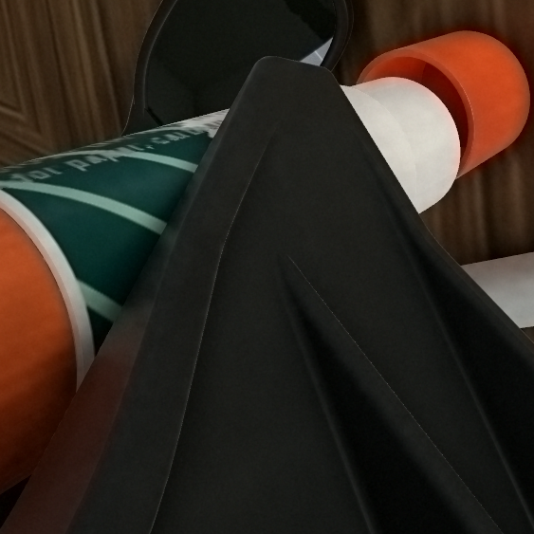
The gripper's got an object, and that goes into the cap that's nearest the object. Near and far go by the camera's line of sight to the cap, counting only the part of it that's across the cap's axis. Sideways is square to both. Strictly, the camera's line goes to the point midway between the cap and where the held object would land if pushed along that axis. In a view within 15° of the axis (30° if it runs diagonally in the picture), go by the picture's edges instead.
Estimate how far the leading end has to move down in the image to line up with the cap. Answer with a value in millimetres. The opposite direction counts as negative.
-2.9
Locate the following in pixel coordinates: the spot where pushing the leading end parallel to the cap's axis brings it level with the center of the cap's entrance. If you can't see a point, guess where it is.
(428, 129)
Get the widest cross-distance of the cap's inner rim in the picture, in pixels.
132 px
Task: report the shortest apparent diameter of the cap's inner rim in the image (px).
105 px
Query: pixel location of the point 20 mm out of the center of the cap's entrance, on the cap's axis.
(345, 150)
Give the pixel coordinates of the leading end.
(396, 145)
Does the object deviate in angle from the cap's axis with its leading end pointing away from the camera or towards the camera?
Away
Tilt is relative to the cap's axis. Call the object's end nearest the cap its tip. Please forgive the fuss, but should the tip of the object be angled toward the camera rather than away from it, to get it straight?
Yes
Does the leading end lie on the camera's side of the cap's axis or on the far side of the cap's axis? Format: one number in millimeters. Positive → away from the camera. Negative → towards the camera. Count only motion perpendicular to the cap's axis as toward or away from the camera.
-3.0
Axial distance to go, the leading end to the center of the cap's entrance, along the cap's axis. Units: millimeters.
10.7 mm
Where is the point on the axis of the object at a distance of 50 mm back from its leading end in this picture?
(204, 229)
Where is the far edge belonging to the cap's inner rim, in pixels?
(363, 143)
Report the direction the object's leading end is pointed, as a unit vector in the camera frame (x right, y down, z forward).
[0.47, -0.14, 0.87]
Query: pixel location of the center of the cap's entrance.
(409, 121)
